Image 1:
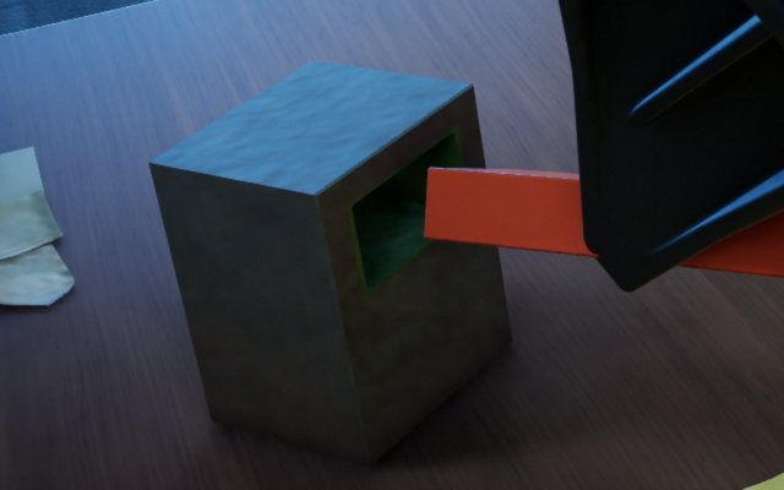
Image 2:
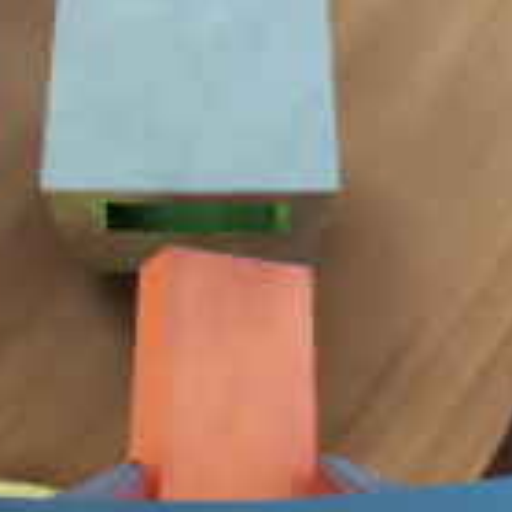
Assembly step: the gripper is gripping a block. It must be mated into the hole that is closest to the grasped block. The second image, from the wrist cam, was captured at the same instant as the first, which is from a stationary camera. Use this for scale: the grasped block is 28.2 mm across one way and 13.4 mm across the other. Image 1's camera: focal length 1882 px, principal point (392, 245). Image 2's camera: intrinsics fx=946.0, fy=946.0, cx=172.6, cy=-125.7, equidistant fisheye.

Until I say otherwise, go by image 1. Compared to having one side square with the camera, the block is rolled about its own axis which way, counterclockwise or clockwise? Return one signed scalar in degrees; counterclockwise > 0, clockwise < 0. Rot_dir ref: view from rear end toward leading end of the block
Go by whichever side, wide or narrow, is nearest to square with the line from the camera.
3.3
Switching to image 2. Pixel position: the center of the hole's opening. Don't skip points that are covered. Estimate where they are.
(190, 218)
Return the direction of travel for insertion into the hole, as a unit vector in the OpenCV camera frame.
[0.02, -0.79, 0.61]
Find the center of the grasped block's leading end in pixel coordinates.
(225, 267)
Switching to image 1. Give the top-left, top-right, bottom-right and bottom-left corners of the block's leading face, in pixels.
(426, 167), (515, 169), (511, 236), (422, 238)
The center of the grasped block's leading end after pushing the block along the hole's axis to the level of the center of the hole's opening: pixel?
(430, 195)
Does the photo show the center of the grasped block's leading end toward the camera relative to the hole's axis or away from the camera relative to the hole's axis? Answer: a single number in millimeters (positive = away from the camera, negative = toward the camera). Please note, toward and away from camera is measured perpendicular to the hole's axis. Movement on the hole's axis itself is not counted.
5
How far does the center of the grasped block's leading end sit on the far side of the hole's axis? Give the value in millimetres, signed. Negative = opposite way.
5
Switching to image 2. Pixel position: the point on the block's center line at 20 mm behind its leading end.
(224, 373)
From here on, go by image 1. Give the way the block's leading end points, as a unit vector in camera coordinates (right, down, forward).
[-0.76, -0.09, 0.64]
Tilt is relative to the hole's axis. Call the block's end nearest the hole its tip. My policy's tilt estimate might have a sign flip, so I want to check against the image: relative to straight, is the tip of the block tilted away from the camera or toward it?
The tip is tilted away from the camera.
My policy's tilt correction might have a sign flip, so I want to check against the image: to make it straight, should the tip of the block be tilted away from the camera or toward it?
The tip should be tilted toward the camera.
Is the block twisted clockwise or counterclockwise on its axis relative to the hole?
clockwise
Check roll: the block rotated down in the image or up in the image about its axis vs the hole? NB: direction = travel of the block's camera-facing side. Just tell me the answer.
up
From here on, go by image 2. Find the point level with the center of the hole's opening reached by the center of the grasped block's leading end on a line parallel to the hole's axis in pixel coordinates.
(225, 218)
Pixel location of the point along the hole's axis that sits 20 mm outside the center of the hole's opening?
(189, 323)
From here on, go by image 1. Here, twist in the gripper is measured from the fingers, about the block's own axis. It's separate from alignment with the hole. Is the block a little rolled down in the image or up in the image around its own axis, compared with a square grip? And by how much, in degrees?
27.8° up
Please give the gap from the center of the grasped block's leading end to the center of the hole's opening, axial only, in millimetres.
9
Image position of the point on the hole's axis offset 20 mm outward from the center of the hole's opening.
(496, 226)
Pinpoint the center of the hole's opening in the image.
(411, 210)
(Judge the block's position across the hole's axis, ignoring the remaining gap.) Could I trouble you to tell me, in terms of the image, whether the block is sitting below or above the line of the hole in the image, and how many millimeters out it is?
Above, 3 mm
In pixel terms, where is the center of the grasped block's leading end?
(470, 203)
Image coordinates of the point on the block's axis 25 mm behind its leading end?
(578, 212)
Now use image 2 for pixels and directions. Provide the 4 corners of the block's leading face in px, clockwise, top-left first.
(138, 266), (169, 243), (312, 267), (275, 287)
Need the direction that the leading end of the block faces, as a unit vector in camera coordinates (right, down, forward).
[0.03, -0.73, 0.68]
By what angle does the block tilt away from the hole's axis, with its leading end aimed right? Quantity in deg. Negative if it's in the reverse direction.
0.6
